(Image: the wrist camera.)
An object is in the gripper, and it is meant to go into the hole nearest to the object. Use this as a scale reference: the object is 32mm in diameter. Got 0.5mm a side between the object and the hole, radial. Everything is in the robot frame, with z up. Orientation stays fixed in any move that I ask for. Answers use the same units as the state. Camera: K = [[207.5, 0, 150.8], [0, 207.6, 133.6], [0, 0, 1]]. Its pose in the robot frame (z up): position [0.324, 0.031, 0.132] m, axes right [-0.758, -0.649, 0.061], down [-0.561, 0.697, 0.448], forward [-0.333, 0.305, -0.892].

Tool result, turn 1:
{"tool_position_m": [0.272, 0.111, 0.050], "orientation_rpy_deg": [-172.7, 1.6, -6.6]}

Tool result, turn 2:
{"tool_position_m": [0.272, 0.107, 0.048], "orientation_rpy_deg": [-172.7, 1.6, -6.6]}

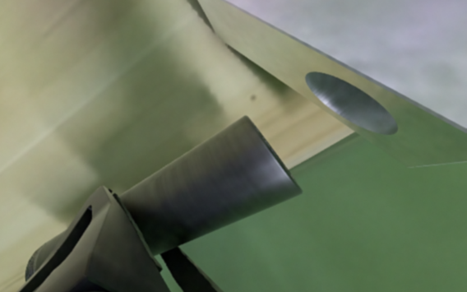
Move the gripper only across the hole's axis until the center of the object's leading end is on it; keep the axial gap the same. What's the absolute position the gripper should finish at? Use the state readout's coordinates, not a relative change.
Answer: [0.261, 0.107, 0.040]
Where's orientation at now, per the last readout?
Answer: [-172.7, 1.6, -6.6]
